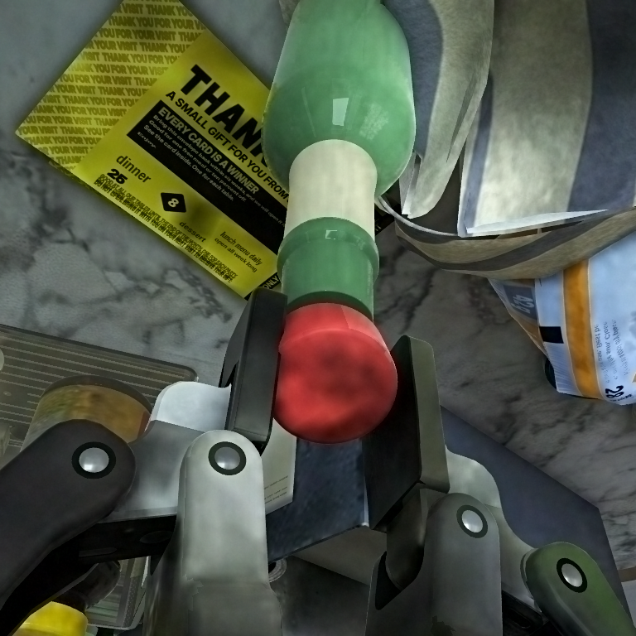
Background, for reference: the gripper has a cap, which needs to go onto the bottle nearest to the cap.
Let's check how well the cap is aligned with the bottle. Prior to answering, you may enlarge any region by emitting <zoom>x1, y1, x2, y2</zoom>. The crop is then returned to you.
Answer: <zoom>200, 240, 420, 460</zoom>
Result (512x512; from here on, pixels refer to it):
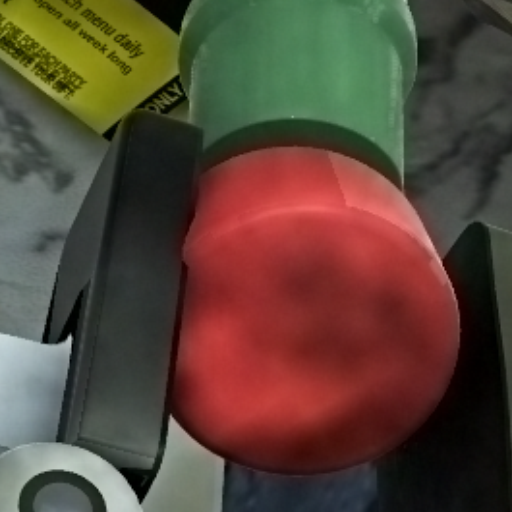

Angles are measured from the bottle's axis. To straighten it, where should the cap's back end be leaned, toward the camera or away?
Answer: It should be leaned away from the camera.

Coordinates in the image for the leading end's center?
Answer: (289, 280)

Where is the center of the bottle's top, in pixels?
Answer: (293, 198)

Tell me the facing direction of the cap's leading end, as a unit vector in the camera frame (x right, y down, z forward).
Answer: [-0.09, -0.37, 0.92]

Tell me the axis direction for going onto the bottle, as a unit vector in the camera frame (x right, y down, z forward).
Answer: [0.02, -0.72, 0.69]

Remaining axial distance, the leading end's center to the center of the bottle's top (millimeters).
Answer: 10 mm

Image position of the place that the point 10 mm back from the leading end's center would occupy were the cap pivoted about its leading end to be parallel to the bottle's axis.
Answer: (288, 370)

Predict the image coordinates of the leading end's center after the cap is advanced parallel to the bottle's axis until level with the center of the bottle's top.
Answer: (290, 196)
